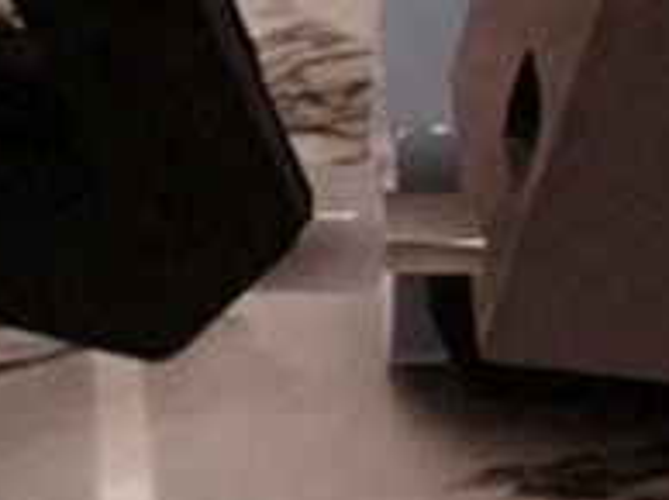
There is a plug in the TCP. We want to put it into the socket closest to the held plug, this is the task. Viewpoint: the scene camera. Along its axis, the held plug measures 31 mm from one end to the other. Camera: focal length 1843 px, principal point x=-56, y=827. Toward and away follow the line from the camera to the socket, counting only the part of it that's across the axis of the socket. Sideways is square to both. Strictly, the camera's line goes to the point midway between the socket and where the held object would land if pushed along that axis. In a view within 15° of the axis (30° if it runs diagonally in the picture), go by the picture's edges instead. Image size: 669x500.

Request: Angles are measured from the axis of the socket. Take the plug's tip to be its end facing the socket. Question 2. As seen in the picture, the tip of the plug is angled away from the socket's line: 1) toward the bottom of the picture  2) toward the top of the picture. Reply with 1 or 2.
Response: 2
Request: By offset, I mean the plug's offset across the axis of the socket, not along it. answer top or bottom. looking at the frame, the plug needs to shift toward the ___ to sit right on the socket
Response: top
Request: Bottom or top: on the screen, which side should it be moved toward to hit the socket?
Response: top
